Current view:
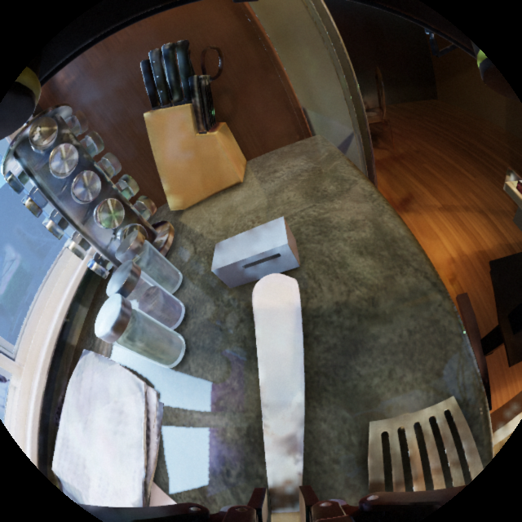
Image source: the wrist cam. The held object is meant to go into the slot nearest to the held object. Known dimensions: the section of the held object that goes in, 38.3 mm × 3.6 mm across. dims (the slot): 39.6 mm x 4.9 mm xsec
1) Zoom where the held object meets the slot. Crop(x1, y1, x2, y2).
crop(190, 220, 430, 460)
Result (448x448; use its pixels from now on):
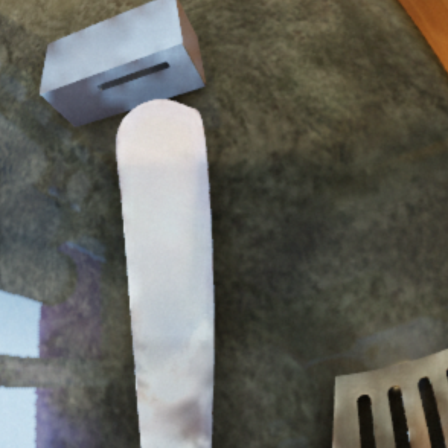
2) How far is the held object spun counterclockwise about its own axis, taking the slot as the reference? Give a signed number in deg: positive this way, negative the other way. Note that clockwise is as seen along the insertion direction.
-21
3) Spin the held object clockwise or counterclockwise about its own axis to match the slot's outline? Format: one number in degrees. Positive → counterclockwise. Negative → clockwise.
21
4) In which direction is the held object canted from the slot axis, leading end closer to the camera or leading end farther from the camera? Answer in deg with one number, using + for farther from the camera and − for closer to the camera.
1
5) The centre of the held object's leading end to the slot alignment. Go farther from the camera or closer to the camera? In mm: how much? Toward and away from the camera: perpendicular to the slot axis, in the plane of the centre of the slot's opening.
farther, 3 mm
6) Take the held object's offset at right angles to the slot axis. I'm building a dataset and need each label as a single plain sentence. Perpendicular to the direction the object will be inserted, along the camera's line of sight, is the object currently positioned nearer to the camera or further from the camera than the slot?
It is positioned nearer to the camera.
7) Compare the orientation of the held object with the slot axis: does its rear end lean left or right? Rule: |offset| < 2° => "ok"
ok
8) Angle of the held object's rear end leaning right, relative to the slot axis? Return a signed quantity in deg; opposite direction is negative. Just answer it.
0
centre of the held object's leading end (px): [158, 101]
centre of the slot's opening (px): [132, 76]
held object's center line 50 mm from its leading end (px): [165, 199]
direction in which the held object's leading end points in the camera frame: [-0.02, -0.73, 0.68]
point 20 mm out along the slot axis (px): [133, 108]
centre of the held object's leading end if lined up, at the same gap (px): [133, 106]
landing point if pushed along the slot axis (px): [155, 71]
